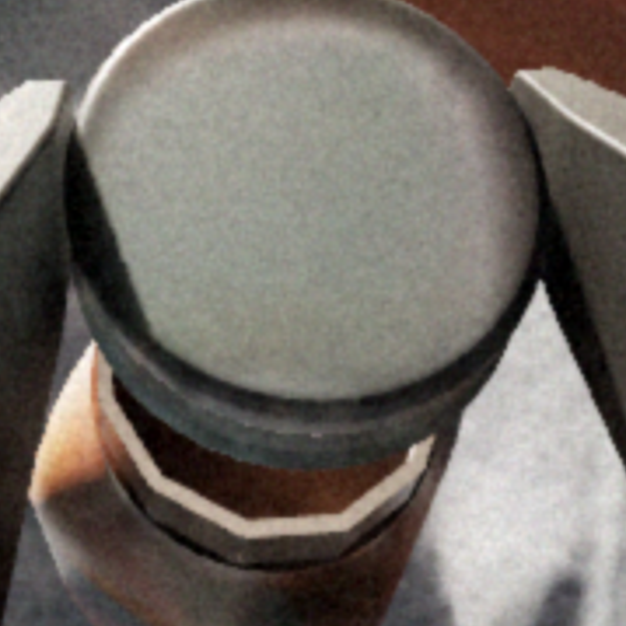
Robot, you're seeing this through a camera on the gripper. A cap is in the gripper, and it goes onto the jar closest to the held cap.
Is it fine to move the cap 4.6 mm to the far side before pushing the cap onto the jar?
Not yet. That move goes the wrong way. Swing the cap's back end 3° to the far side, pivoting on its leading end. Shift the cap 4.6 mm to the near side. Then push it straight on.
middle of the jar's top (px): [271, 342]
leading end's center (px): [294, 230]
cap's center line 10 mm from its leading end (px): [302, 180]
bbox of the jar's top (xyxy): [95, 185, 450, 539]
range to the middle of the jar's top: 12.3 cm
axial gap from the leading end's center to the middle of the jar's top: 14.8 mm
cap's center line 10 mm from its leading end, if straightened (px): [305, 175]
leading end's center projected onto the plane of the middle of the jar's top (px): [280, 299]
